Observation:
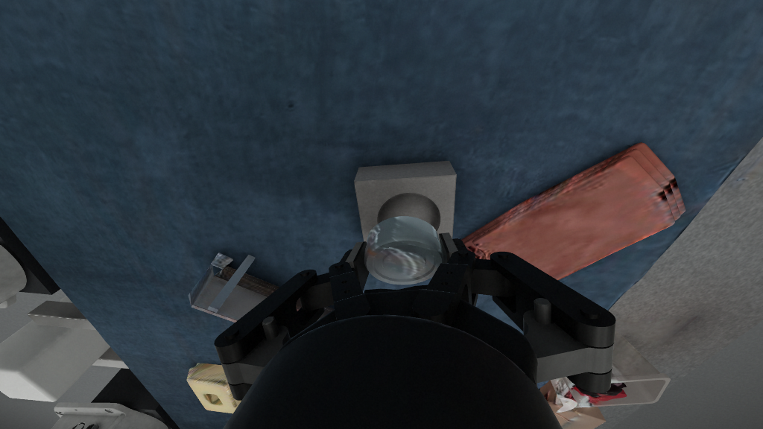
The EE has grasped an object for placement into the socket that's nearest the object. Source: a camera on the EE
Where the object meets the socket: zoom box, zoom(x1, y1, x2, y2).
zoom(300, 150, 430, 280)
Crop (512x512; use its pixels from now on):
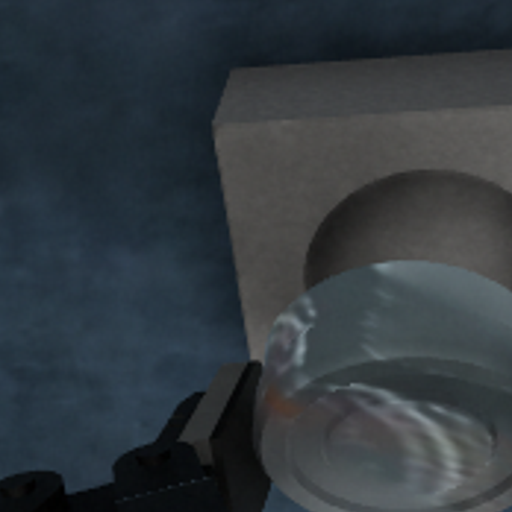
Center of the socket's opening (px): [427, 280]
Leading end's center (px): [403, 353]
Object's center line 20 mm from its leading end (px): [408, 443]
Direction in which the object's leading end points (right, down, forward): [0.02, -0.69, 0.72]
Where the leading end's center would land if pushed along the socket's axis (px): [400, 257]
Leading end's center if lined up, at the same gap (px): [435, 378]
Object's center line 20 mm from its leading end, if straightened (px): [406, 425]

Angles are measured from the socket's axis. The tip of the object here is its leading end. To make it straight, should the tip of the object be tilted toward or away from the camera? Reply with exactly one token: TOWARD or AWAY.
AWAY

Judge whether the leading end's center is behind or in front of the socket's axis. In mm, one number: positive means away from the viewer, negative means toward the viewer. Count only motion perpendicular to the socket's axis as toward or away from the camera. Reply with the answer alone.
-6.2

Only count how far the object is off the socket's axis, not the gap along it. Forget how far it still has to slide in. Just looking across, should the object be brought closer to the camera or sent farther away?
farther away
